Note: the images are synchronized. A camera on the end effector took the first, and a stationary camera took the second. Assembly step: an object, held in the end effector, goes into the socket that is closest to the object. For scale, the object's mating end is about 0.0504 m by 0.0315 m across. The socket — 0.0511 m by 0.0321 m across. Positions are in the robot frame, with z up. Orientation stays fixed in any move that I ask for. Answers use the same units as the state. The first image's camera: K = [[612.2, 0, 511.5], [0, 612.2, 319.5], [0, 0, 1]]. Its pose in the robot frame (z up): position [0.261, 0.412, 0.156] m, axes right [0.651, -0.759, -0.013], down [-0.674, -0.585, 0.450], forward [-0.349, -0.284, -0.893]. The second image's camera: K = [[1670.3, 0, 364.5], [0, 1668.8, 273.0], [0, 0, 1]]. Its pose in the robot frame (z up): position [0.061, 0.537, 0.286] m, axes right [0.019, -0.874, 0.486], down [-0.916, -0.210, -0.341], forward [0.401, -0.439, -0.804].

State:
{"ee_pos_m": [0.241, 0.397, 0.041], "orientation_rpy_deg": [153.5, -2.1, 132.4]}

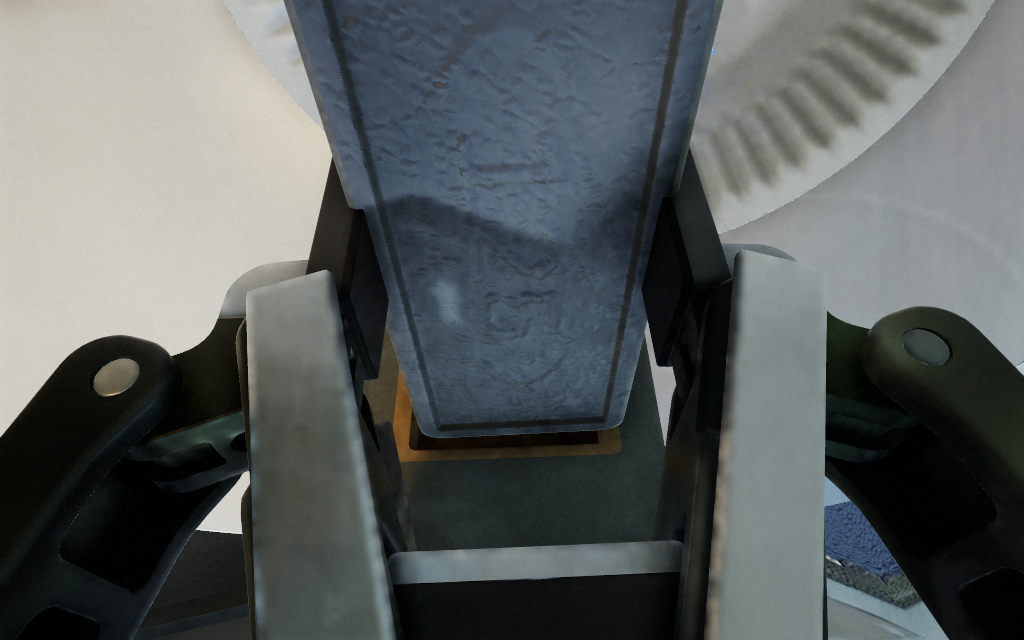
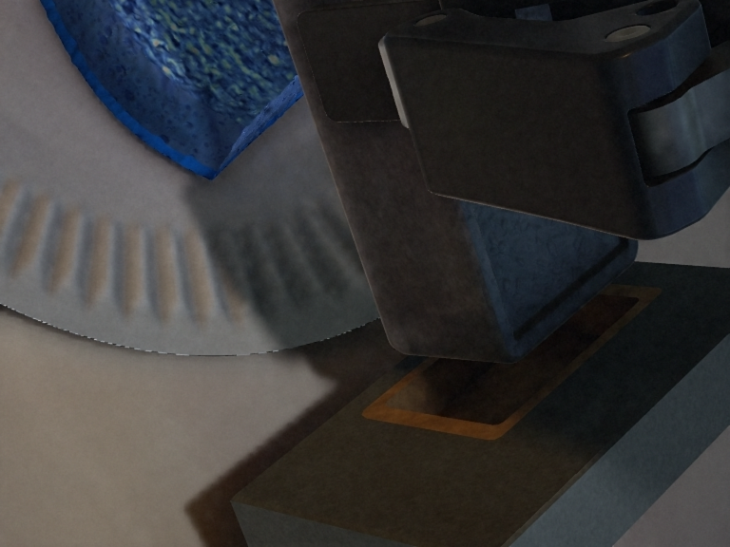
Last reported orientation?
[153.5, -2.1, 132.4]
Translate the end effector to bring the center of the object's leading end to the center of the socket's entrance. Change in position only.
[-0.008, -0.001, -0.005]
